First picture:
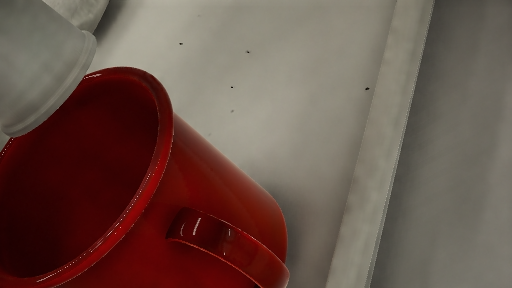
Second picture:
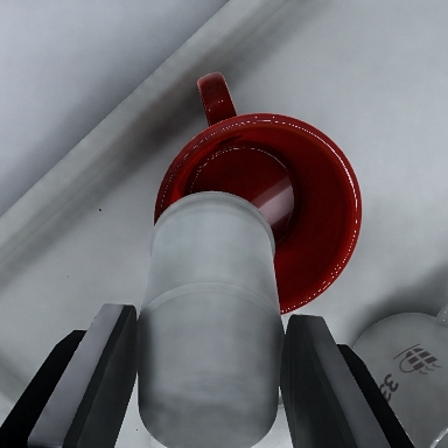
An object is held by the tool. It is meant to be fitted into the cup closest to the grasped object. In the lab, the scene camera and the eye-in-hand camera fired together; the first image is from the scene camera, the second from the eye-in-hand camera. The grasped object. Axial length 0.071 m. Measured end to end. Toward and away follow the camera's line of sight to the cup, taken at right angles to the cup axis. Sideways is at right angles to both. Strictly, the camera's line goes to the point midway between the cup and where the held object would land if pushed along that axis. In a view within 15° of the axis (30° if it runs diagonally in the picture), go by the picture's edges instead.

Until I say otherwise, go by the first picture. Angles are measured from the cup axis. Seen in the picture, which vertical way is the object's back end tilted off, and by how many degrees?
Up, 1.7°
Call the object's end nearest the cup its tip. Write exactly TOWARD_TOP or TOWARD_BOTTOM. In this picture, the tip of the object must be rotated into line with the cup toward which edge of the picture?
TOWARD_TOP
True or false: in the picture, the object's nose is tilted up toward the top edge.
False
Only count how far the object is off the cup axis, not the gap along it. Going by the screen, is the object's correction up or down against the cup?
The correction is down on the screen.
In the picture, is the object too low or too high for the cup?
It's too high in the picture.
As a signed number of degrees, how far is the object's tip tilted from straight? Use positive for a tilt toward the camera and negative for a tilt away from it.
+14.3°
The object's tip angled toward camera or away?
toward
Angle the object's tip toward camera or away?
away
